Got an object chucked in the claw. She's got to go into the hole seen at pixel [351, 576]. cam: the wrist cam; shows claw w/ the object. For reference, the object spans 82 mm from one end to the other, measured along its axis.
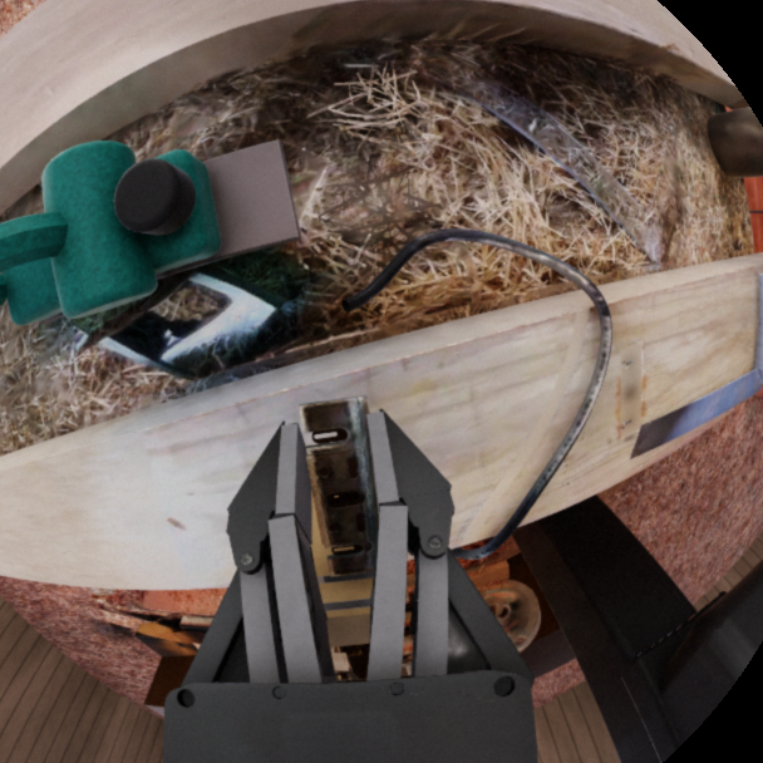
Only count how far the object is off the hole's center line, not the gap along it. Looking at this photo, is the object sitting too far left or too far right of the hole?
It's sitting too far right.
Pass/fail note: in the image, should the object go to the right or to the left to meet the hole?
To the left
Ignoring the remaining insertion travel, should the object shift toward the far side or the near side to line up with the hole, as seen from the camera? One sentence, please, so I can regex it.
It should shift toward the far side.
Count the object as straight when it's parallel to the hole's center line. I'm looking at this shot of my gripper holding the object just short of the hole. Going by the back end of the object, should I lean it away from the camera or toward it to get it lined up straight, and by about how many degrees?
Toward the camera, 10°
